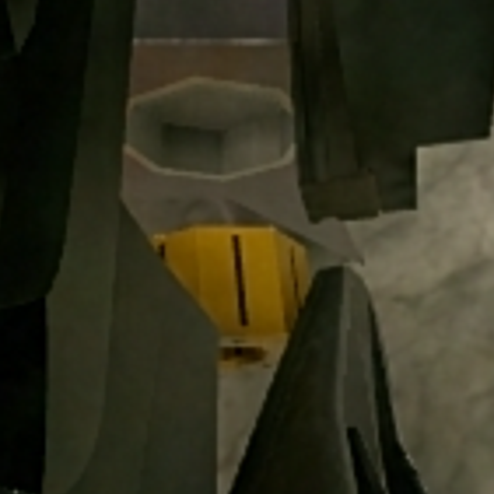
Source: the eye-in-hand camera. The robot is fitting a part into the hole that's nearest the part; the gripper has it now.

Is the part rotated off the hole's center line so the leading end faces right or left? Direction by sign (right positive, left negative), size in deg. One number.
-4.6
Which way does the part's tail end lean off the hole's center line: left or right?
right
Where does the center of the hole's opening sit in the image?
[211, 134]
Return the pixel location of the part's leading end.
[209, 254]
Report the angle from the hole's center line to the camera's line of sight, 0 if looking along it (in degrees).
60.0°
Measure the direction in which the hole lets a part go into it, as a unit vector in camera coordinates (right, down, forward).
[0.01, -0.87, 0.49]
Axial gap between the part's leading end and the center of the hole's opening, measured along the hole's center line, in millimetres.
23.8 mm
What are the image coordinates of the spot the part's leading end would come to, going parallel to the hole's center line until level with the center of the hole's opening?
[210, 134]
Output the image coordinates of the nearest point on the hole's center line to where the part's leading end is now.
[210, 254]
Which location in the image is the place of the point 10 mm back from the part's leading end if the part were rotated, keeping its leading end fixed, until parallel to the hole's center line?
[209, 311]
